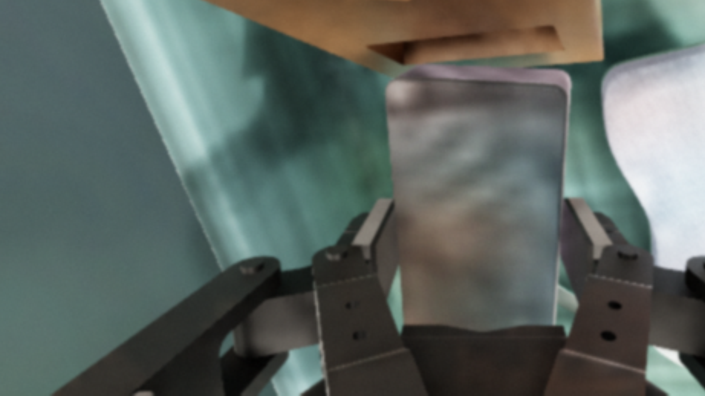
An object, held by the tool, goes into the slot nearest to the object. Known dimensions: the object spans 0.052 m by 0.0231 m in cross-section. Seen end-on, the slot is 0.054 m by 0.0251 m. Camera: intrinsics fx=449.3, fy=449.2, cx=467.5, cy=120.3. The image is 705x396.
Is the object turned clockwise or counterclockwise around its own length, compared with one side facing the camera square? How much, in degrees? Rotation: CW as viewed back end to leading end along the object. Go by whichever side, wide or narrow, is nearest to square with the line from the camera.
counterclockwise, 13 deg
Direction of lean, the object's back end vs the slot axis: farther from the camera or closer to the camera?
farther
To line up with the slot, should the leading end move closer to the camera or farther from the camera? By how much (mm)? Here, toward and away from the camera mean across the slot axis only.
closer, 1.9 mm
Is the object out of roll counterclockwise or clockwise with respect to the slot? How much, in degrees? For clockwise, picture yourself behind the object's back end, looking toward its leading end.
clockwise, 3 deg
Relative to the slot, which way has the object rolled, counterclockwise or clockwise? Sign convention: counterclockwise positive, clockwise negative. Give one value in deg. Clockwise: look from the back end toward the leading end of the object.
-3
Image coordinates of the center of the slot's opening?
(466, 48)
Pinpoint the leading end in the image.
(480, 74)
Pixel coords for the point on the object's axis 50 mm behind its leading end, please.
(480, 220)
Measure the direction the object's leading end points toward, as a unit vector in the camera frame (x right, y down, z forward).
[-0.01, -0.94, -0.33]
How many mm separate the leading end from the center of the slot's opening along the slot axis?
7.3 mm
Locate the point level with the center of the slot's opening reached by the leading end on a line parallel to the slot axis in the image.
(479, 49)
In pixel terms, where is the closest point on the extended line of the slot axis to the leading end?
(466, 72)
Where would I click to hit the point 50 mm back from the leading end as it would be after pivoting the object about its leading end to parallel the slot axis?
(482, 247)
